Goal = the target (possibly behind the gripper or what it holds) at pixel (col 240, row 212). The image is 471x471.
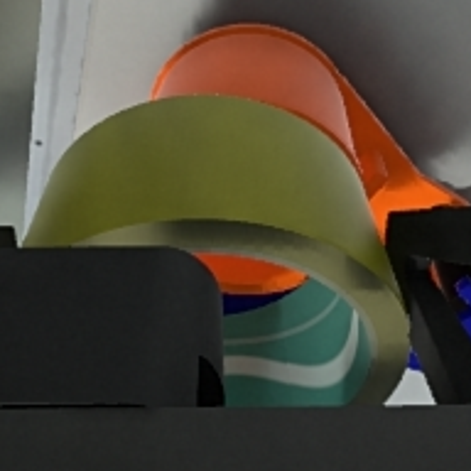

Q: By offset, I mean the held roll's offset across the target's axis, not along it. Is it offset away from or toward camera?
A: Away
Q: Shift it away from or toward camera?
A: Toward
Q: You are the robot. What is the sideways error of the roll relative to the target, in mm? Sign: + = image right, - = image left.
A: -10 mm
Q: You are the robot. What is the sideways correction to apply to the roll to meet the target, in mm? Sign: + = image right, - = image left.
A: +10 mm
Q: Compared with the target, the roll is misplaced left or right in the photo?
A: Left
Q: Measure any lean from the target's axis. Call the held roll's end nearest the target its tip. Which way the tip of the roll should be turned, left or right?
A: It should be turned to the right.
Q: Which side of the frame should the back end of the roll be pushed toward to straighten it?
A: Left
